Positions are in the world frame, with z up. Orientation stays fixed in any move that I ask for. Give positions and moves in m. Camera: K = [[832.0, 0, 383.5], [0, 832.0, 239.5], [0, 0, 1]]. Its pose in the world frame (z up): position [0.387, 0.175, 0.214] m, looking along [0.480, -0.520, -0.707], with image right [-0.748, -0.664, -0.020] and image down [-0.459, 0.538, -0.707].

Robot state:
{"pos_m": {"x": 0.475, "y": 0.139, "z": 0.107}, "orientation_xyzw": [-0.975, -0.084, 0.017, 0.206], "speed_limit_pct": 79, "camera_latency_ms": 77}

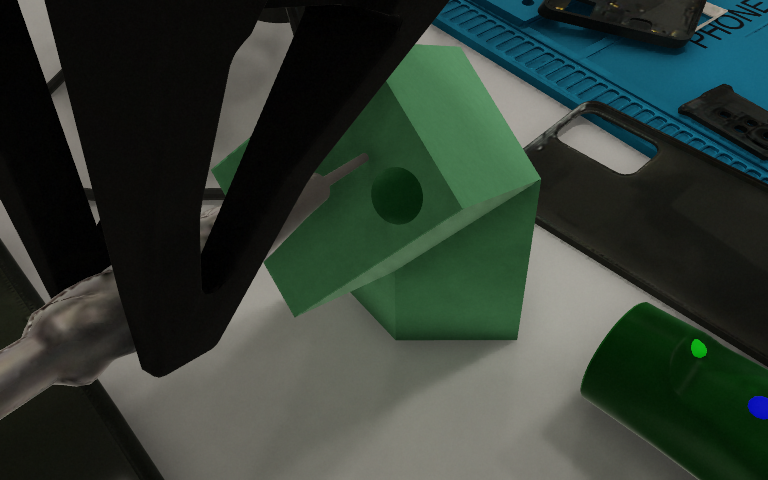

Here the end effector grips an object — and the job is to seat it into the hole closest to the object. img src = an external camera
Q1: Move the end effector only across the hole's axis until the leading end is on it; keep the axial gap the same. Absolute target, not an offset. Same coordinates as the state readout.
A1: {"x": 0.465, "y": 0.140, "z": 0.102}

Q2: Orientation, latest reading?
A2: [-0.975, -0.084, 0.017, 0.206]
